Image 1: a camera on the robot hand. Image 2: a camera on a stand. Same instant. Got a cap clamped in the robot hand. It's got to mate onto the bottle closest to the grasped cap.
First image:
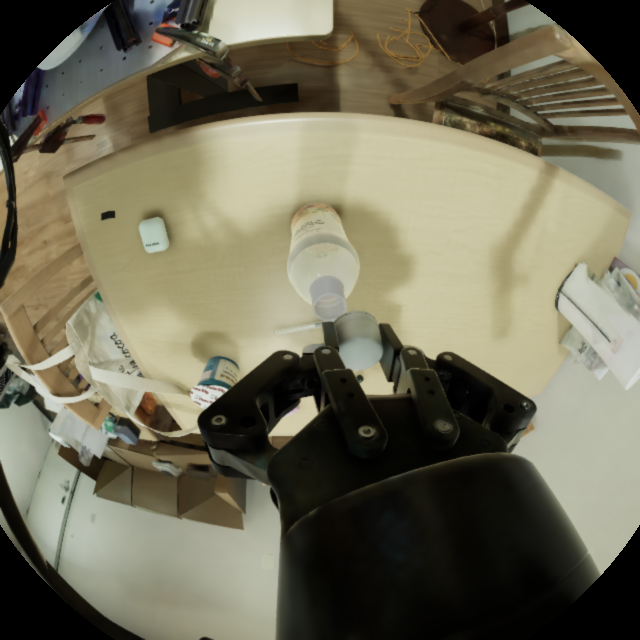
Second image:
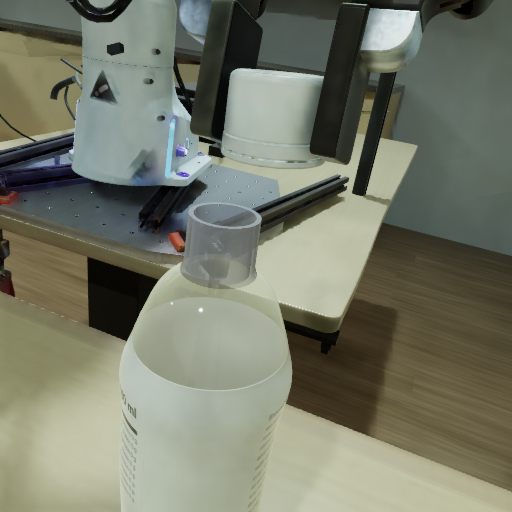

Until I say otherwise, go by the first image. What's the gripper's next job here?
Tilt the cap's rear end 3 deg right, pivoting on its leading end. Move the cap 13.4 mm left and 4.4 mm towards the camera. Then slide it straight on.
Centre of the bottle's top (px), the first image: (330, 307)
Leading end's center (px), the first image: (354, 328)
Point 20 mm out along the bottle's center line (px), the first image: (332, 325)
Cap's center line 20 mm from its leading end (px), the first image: (358, 350)
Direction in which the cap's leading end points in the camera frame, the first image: [-0.02, -0.62, 0.78]
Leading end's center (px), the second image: (273, 156)
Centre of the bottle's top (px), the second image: (225, 214)
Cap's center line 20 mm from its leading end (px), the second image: (280, 87)
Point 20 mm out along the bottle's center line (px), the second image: (232, 155)
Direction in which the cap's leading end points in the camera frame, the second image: [-0.09, 0.90, 0.42]
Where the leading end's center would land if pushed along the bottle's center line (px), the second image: (262, 226)
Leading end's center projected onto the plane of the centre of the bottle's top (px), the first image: (349, 308)
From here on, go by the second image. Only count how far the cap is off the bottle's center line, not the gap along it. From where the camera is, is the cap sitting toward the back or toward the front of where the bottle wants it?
front
